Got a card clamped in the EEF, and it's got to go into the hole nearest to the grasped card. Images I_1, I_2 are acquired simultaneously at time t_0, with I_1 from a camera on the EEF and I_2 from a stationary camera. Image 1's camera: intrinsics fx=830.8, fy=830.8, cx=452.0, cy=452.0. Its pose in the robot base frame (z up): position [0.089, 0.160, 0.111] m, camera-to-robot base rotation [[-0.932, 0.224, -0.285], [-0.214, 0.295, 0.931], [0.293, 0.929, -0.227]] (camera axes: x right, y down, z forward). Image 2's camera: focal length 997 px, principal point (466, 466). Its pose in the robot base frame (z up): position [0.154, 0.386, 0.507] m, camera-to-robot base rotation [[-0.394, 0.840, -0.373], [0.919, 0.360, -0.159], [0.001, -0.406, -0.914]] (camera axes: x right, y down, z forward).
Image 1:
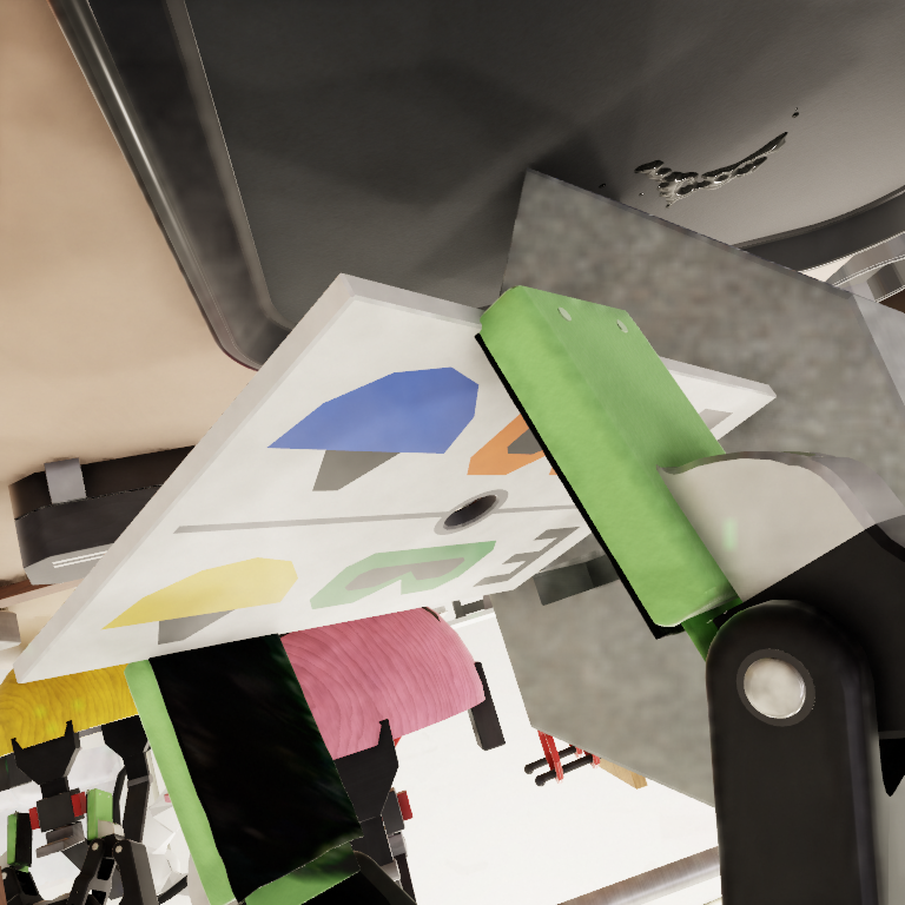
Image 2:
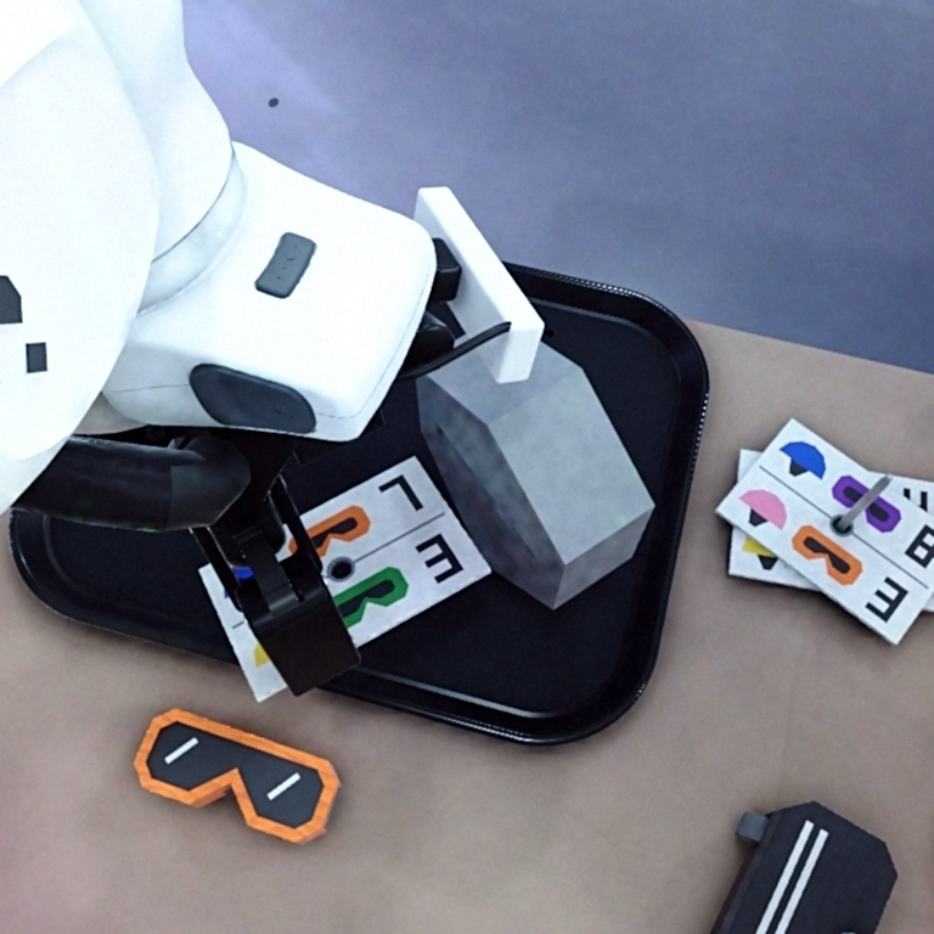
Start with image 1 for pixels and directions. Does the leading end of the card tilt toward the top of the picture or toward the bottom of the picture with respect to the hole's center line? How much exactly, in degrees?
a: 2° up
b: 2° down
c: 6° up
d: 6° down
b
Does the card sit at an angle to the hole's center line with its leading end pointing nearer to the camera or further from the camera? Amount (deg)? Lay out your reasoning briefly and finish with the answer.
If it were straight, the card would be seen about 30° from end-on
It's seen about 27° from end-on
Its rear end leans 30 - 27 = 3° nearer to the camera, so its leading end points further from the camera
Final answer: 3° further
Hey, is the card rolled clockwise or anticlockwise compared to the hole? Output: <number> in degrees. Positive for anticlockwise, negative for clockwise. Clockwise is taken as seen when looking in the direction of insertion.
13
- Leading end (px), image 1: (628, 497)
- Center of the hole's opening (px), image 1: (667, 542)
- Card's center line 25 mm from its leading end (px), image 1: (566, 500)
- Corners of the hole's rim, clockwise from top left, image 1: (531, 574), (828, 460), (845, 500), (542, 606)
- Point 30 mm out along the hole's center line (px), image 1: (593, 559)
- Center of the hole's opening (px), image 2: (484, 490)
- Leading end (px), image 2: (451, 511)
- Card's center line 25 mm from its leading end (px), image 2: (402, 538)
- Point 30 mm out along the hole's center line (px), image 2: (427, 526)
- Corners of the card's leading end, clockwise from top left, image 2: (414, 456), (490, 568), (491, 572), (416, 459)
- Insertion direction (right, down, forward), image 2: [0.83, -0.51, 0.23]
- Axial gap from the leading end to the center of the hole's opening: 15.3 mm
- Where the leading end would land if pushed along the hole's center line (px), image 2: (479, 493)
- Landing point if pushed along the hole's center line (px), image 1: (663, 492)
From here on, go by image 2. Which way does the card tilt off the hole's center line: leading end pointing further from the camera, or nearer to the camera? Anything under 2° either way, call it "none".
Nearer
